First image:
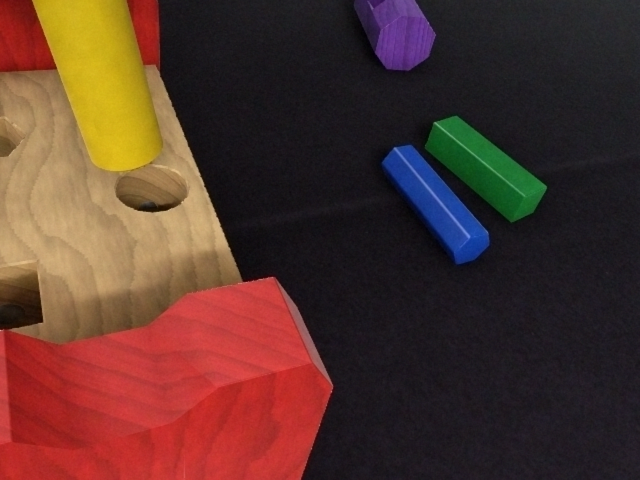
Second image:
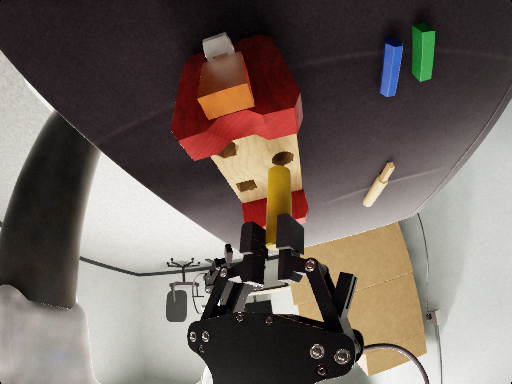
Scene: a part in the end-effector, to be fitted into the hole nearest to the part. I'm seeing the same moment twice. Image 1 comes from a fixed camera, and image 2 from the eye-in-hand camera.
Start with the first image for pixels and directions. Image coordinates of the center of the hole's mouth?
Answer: (152, 187)
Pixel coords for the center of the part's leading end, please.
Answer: (128, 152)
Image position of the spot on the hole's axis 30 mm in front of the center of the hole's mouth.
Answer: (148, 72)
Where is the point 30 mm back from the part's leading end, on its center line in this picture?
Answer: (86, 19)
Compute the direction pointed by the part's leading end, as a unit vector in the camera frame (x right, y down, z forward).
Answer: [0.03, 0.71, 0.70]
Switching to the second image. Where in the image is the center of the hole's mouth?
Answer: (282, 158)
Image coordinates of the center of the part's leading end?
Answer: (279, 171)
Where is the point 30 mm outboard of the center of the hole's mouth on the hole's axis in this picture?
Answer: (292, 195)
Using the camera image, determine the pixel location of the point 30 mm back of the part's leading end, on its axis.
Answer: (279, 210)
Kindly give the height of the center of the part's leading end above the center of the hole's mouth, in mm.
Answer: 10.2 mm
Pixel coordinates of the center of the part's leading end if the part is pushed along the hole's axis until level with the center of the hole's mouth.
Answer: (276, 159)
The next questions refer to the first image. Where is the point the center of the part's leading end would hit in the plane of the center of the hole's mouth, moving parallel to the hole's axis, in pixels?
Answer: (130, 187)
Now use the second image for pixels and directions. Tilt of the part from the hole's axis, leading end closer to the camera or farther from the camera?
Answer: farther
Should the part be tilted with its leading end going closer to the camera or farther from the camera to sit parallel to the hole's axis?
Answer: closer
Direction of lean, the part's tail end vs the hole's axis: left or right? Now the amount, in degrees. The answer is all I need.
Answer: left, 10°
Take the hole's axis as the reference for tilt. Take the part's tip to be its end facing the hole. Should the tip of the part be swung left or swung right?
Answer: It should be swung left.
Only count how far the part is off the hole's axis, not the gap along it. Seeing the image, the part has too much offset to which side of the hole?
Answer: The left
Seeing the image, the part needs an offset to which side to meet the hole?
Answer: The right
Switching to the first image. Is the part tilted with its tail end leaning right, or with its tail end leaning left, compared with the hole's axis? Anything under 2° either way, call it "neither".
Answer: left
